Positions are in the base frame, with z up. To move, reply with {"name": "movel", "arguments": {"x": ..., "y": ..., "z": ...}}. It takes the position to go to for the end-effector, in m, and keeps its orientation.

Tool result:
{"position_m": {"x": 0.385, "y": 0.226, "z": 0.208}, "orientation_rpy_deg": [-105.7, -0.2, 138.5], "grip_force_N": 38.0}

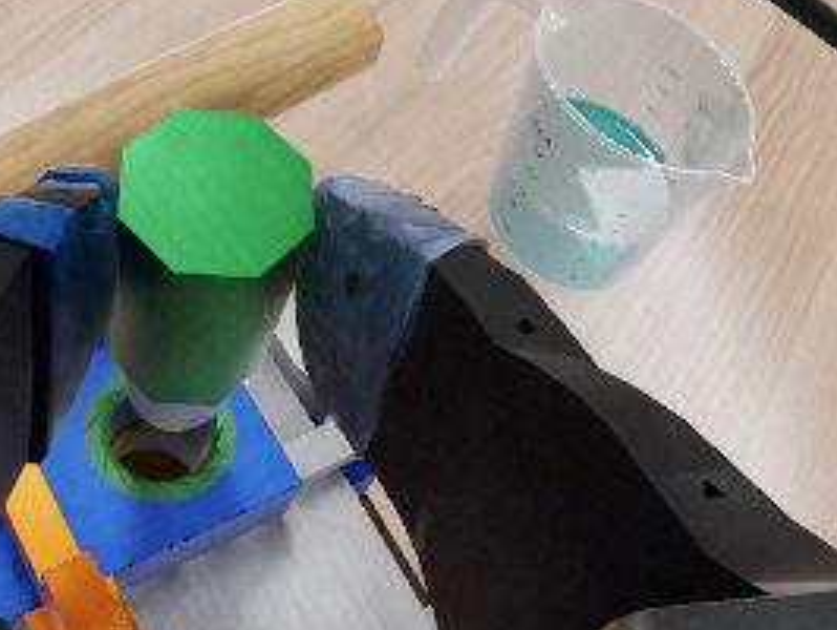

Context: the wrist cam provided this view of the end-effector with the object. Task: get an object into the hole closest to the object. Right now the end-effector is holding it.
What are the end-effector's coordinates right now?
{"x": 0.385, "y": 0.226, "z": 0.208}
